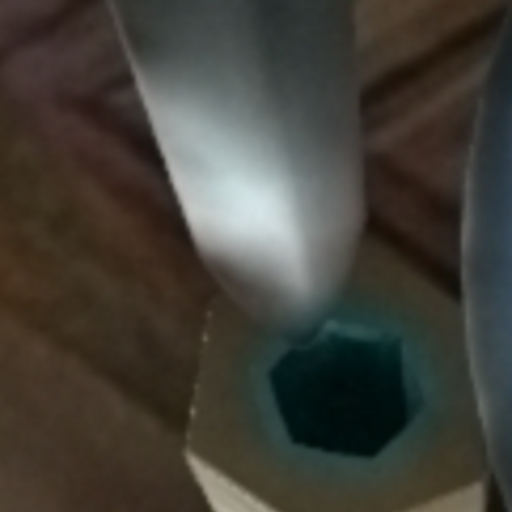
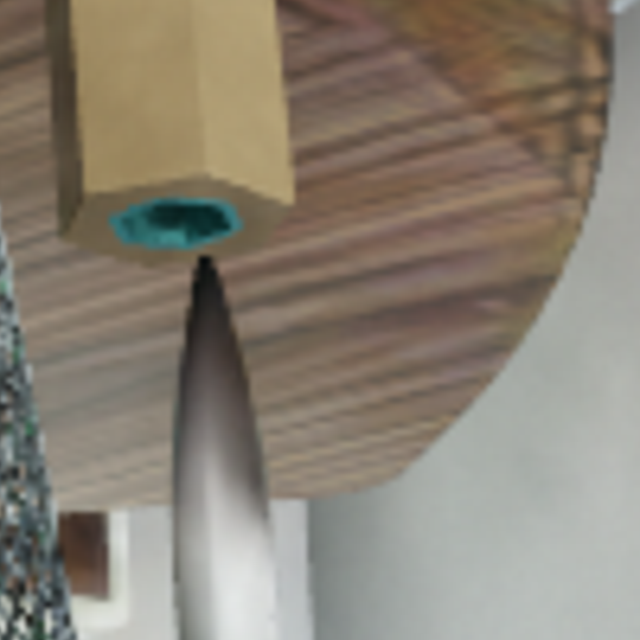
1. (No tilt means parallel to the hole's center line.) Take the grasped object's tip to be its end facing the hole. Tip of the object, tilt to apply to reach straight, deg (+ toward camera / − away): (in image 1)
6°
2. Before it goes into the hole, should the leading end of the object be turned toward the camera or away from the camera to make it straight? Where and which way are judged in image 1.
toward
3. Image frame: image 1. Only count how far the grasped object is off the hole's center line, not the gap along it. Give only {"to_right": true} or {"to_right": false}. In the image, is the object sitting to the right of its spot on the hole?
{"to_right": false}
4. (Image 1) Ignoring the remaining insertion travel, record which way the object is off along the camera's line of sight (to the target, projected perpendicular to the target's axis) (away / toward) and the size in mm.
Away, 3.1 mm
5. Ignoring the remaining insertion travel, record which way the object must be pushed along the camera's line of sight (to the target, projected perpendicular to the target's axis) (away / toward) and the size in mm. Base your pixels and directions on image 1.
Toward, 3.1 mm
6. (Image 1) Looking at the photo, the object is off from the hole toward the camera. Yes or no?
No
